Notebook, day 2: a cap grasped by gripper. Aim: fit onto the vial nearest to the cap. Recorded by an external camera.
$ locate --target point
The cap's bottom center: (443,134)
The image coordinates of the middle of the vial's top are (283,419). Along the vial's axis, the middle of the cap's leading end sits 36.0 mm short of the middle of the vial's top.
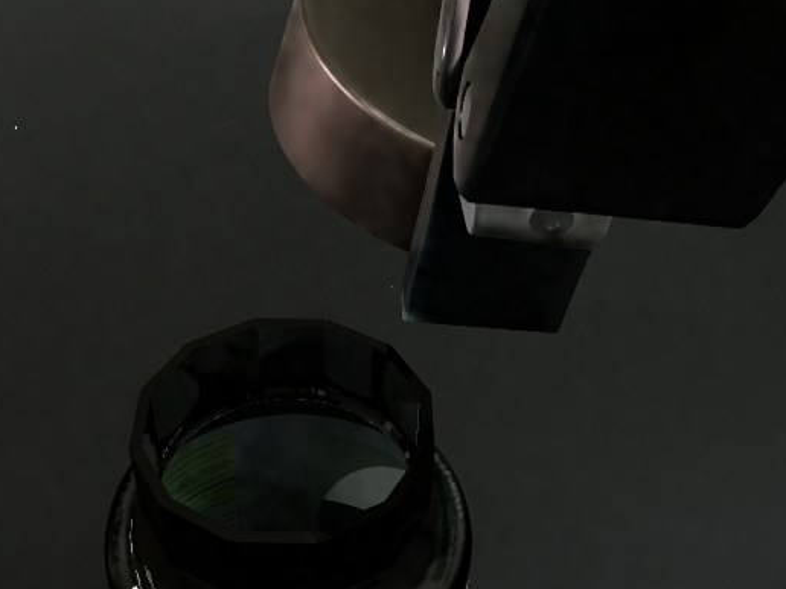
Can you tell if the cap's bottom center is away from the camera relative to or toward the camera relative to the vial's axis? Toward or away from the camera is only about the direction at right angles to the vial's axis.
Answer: away
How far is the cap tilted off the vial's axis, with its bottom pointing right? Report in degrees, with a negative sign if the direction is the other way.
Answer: -16.1
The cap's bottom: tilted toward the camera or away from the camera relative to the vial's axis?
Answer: away
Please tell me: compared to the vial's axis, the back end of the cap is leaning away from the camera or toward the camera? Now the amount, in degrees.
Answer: toward, 6.8 degrees
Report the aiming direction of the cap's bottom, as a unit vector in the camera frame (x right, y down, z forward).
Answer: [-0.27, 0.61, 0.75]
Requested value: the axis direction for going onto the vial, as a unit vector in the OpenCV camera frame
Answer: [0.00, 0.72, 0.69]
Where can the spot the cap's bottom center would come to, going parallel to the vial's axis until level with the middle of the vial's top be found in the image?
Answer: (430,311)
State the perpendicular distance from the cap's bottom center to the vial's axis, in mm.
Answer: 35 mm
